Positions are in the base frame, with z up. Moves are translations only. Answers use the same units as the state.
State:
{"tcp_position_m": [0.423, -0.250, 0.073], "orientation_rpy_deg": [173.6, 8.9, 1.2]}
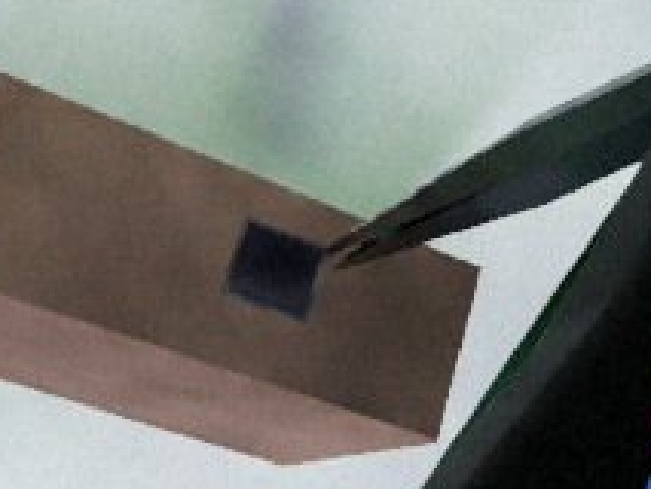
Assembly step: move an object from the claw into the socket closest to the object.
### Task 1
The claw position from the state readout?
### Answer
[0.423, -0.250, 0.073]
